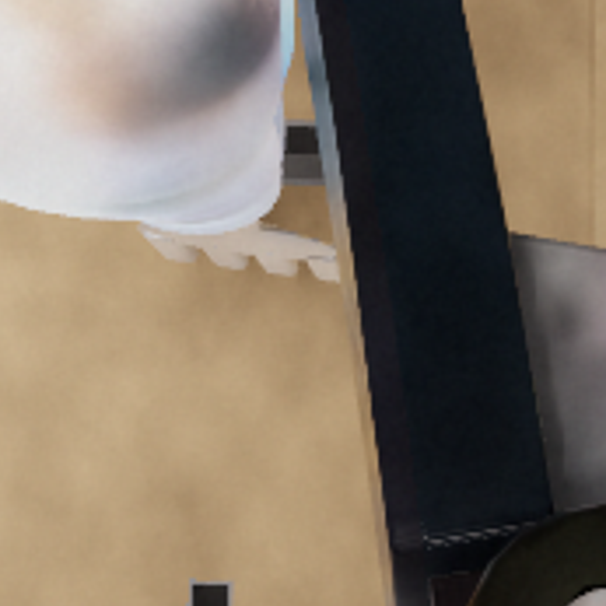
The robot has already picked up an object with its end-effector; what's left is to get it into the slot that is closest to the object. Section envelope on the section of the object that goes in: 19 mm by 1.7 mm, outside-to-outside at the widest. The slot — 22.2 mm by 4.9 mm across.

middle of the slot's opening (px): (224, 150)
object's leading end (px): (256, 263)
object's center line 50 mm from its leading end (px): (207, 195)
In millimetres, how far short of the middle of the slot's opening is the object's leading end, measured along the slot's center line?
Can't tell exactly when looking along the axis: about 0 to 24 mm. A look from the side would settle it.
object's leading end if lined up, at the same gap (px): (222, 154)
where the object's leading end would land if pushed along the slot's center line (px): (258, 258)
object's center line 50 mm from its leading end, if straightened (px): (217, 366)
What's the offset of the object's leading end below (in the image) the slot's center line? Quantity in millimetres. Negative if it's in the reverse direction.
10
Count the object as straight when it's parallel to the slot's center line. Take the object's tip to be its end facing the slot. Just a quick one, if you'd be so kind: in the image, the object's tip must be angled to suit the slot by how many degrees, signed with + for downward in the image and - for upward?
-14°
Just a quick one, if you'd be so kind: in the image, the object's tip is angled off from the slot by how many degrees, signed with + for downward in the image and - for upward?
+14°
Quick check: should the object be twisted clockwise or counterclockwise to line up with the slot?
counterclockwise
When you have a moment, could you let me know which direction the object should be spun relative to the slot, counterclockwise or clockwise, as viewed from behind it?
Counterclockwise
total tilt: 14°
